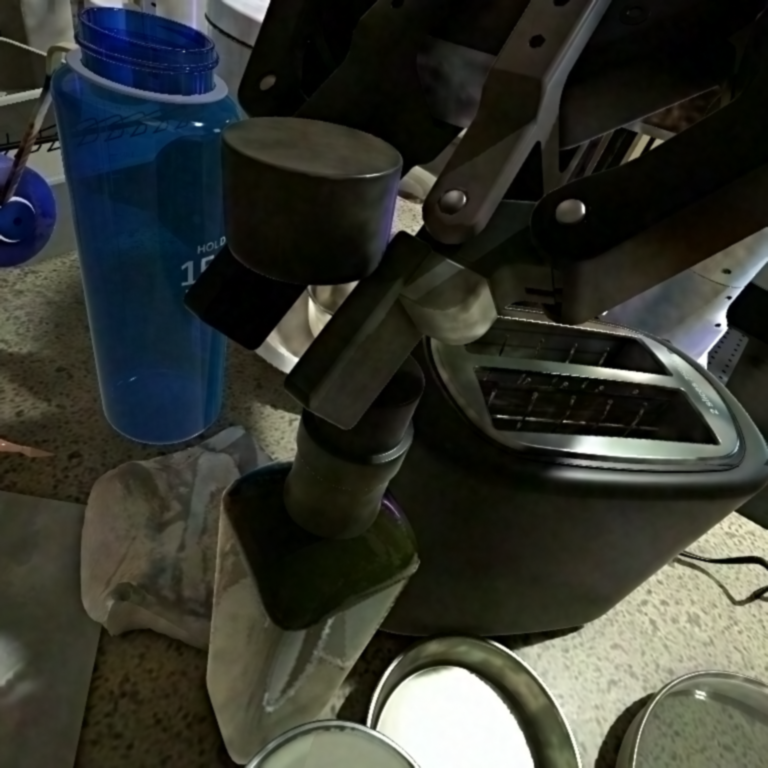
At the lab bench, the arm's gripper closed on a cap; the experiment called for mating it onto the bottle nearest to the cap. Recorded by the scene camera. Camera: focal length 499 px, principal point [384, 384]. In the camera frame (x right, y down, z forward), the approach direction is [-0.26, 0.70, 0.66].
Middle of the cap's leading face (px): [307, 247]
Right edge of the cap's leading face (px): [384, 262]
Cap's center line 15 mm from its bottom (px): [313, 167]
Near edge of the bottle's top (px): [370, 405]
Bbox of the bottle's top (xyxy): [326, 336, 425, 406]
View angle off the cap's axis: 64 degrees
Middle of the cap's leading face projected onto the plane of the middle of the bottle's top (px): [287, 357]
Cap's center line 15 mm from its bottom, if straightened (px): [321, 170]
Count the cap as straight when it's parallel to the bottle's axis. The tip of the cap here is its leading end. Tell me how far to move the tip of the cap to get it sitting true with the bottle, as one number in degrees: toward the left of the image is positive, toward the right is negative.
6°
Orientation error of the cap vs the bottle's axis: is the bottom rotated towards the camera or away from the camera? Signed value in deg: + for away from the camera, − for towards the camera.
-3
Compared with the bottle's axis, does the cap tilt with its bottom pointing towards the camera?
Yes
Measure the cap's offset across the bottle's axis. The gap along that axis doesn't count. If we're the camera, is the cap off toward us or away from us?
toward us
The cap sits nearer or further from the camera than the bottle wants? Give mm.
Nearer, 4.4 mm.
